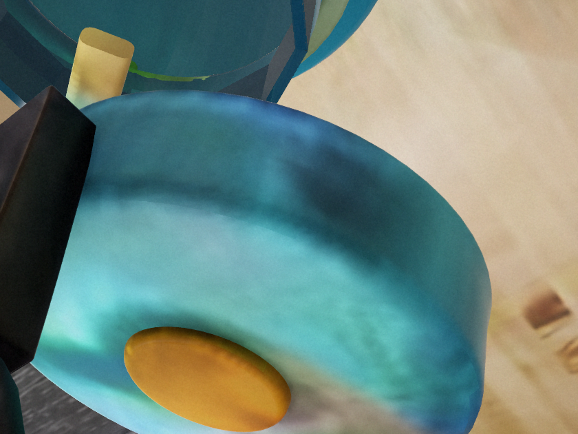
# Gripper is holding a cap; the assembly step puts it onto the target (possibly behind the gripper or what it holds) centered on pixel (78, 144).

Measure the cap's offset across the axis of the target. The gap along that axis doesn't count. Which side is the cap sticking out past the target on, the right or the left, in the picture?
right
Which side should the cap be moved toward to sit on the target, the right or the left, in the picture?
left
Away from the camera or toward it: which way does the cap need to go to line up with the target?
away
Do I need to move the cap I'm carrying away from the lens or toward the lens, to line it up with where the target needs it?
I need to move it away from the lens.
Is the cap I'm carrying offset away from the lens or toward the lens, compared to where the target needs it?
It's offset toward the lens.
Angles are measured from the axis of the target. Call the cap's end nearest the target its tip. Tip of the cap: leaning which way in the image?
Right
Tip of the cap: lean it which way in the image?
Left
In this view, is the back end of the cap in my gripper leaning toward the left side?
Yes
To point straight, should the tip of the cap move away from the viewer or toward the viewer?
away
